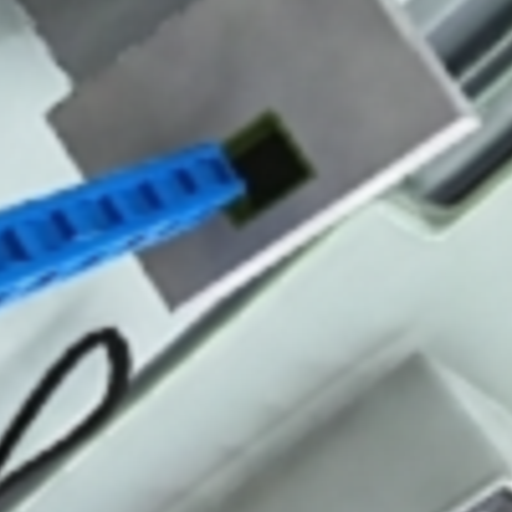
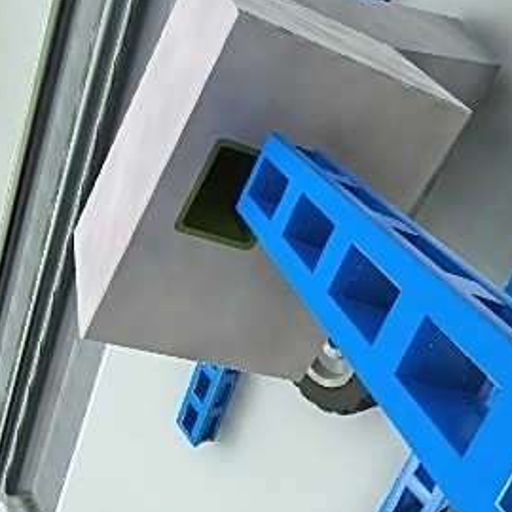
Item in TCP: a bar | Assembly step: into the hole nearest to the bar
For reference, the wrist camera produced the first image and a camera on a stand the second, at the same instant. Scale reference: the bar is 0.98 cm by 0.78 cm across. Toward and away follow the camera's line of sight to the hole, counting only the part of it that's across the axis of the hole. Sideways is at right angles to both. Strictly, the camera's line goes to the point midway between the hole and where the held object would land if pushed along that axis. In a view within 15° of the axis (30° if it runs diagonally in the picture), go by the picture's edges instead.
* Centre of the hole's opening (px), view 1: (254, 169)
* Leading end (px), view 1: (203, 183)
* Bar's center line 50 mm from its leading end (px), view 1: (31, 248)
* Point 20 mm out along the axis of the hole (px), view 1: (217, 170)
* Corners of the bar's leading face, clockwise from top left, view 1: (160, 179), (215, 139), (247, 188), (191, 227)
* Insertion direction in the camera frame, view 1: [0.40, -0.07, 0.92]
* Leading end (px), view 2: (280, 180)
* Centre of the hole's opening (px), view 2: (235, 197)
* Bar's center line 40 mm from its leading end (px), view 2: (482, 386)
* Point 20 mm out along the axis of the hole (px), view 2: (281, 300)
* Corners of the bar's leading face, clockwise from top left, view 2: (269, 130), (327, 153), (291, 228), (233, 208)
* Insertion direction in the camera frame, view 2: [-0.24, -0.48, 0.84]
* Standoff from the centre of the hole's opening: 4.8 mm
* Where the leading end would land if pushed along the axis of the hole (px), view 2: (269, 161)
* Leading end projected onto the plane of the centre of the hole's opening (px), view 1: (212, 183)

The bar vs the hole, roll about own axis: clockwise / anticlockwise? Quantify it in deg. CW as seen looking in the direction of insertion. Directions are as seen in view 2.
Clockwise, 1 deg

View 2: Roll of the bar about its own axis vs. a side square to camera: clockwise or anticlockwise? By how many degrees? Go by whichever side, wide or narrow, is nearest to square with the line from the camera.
Anticlockwise, 23 deg

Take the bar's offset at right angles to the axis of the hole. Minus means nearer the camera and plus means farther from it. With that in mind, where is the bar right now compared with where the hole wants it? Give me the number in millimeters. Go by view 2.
-2.4 mm

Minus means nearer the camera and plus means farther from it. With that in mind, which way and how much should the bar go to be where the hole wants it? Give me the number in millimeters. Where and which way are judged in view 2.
+2.4 mm

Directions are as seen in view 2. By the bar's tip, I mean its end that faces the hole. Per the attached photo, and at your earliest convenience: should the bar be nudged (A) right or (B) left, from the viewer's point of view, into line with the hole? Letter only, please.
B

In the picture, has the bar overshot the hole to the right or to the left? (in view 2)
It has overshot to the right.

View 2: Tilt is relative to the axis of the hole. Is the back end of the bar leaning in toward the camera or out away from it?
toward

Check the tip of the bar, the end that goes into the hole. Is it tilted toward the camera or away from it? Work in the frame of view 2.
Away from it

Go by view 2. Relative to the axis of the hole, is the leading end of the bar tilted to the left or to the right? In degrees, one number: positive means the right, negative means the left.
-6

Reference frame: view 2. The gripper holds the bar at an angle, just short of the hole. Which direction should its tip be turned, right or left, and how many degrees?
Right, 6 degrees

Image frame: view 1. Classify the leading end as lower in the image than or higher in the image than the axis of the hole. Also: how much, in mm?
Lower, 1.9 mm

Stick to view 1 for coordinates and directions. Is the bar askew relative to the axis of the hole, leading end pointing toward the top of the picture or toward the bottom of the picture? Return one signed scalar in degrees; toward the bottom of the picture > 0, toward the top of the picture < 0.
-7
